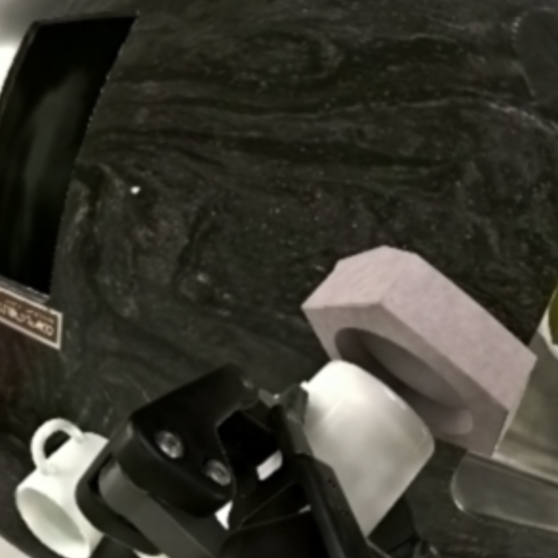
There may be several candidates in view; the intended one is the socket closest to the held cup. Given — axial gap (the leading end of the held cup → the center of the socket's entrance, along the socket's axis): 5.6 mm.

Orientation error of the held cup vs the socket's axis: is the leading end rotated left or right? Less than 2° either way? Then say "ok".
Right
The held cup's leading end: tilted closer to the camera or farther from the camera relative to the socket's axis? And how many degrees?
Farther, 1°
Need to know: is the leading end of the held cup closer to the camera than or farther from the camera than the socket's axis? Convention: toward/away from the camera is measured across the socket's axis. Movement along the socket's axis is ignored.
Farther
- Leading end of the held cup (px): (381, 406)
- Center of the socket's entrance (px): (400, 385)
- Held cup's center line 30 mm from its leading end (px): (340, 453)
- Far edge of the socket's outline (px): (387, 402)
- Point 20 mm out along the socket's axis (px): (372, 423)
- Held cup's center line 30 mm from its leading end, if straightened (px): (344, 456)
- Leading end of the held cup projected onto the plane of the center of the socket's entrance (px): (388, 397)
